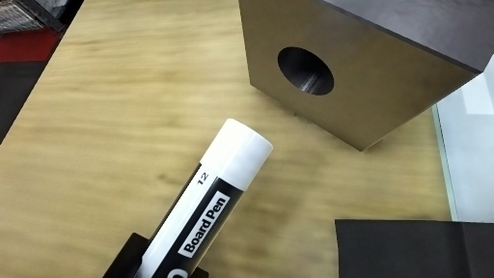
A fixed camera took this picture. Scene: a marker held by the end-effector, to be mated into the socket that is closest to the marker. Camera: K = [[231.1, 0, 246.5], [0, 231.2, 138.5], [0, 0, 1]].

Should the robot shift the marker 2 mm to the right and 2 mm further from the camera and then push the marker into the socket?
No. That move goes the wrong way. Tilt the marker's back end 4° to the left and 6° nearer to the camera, pivoting on its leading end. Move the marker 2 mm to the right and 2 mm nearer to the camera. Then push it straight in.
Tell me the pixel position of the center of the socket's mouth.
(304, 73)
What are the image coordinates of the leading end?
(251, 132)
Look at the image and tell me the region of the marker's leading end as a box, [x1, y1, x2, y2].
[228, 117, 274, 147]
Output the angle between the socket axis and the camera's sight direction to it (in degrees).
58°
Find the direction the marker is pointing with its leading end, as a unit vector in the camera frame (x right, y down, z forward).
[0.54, -0.84, 0.09]
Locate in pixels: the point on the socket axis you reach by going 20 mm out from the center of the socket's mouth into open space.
(271, 116)
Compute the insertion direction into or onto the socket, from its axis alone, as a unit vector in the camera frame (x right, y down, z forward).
[0.60, -0.78, 0.20]
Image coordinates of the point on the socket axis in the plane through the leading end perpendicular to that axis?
(257, 135)
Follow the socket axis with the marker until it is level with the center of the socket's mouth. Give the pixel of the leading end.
(297, 72)
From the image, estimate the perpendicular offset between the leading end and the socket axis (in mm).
3 mm
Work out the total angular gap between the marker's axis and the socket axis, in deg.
8°
